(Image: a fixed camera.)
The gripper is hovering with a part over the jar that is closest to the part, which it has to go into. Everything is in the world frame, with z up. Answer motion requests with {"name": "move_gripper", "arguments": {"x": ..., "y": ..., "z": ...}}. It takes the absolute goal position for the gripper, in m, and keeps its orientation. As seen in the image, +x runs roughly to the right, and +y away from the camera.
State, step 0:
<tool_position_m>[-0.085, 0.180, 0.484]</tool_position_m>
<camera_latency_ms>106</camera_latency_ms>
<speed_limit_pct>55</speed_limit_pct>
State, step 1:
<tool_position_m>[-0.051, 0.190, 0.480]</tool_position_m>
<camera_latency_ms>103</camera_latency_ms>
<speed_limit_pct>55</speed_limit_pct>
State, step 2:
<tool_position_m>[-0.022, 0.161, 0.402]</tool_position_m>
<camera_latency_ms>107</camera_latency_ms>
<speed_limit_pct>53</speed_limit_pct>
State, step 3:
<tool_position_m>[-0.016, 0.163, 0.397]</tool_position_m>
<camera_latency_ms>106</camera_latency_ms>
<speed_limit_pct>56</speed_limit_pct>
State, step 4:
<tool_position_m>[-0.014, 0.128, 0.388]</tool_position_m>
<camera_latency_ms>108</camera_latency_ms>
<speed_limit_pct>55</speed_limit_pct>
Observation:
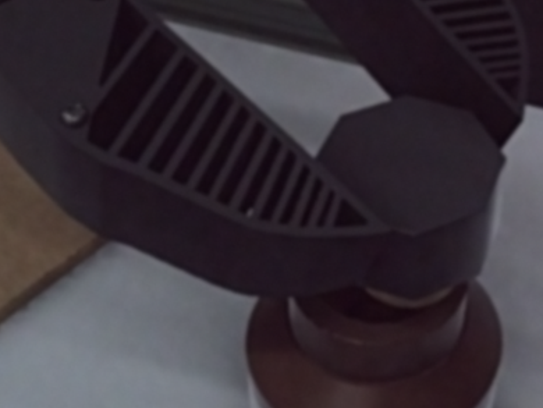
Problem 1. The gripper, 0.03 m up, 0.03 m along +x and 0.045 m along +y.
{"name": "move_gripper", "arguments": {"x": 0.016, "y": 0.173, "z": 0.418}}

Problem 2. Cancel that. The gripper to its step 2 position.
{"name": "move_gripper", "arguments": {"x": -0.022, "y": 0.161, "z": 0.402}}

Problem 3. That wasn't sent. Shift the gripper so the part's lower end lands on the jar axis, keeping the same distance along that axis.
{"name": "move_gripper", "arguments": {"x": -0.020, "y": 0.128, "z": 0.388}}
